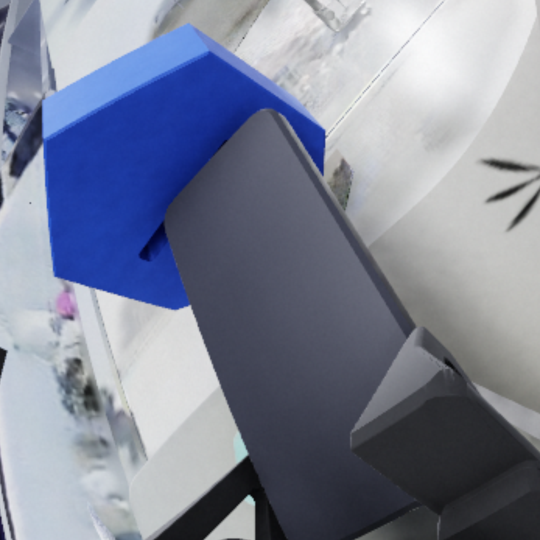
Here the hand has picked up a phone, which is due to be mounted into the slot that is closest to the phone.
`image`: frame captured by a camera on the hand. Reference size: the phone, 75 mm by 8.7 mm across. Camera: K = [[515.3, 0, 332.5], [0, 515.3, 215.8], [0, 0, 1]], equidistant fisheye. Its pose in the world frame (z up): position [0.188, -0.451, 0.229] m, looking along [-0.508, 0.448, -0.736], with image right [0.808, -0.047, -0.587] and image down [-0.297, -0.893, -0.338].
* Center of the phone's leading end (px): [214, 161]
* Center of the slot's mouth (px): [186, 203]
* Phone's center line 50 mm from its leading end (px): [252, 246]
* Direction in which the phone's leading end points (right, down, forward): [-0.43, -0.71, 0.55]
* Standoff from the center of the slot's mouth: 4 mm
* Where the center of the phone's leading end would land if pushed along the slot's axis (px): [212, 157]
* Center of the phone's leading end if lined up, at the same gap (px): [188, 208]
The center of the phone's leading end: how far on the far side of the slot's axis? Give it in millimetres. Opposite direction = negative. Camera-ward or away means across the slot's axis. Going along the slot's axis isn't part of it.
-18
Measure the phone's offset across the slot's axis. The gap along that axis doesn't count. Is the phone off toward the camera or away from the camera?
toward the camera
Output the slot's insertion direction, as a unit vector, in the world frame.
[-0.52, 0.86, 0.00]
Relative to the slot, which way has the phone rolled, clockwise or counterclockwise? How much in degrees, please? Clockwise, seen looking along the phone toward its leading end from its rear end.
Clockwise, 1°
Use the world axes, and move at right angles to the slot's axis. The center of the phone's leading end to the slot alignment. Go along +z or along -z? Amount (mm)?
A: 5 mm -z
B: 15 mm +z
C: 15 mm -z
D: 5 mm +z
A
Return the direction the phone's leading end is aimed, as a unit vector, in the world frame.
[-0.42, 0.90, 0.09]
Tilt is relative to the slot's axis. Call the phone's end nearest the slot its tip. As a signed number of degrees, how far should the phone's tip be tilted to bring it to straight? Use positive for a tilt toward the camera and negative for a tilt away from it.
-7°
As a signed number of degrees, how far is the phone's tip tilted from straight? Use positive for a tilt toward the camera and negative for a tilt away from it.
+7°
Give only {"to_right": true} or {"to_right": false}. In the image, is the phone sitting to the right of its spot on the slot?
{"to_right": true}
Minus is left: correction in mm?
-20 mm
